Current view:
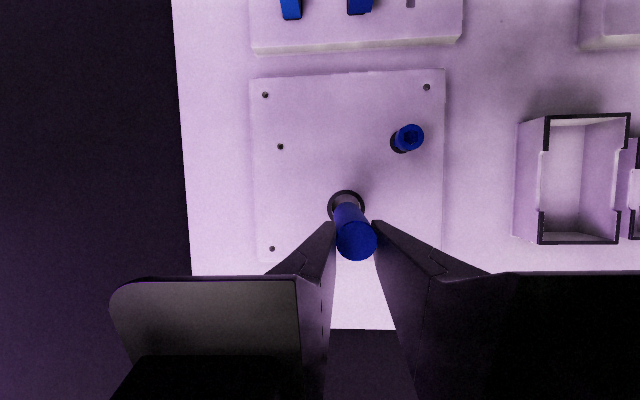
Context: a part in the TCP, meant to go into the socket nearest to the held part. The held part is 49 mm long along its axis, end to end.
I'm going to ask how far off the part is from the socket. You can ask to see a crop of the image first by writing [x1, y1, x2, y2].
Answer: [300, 160, 400, 260]
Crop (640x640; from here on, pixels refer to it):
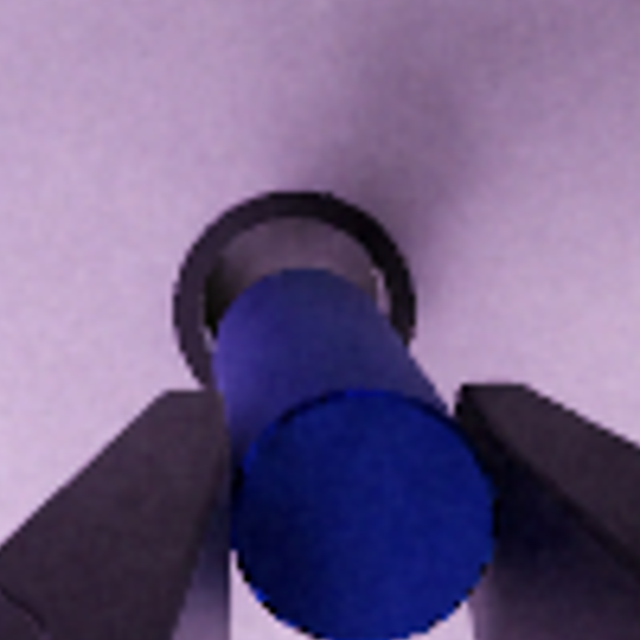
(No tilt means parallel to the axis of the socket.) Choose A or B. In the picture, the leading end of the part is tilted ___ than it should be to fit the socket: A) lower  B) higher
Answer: B
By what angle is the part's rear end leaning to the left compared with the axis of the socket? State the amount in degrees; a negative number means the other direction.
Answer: -2
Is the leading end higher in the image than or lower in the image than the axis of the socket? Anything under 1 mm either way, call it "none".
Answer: Lower
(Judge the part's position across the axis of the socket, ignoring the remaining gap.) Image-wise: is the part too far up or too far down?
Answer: Too far down
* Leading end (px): (302, 354)
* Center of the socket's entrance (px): (293, 310)
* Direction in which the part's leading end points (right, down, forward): [0.04, -0.14, 0.99]
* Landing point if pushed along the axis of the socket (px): (301, 349)
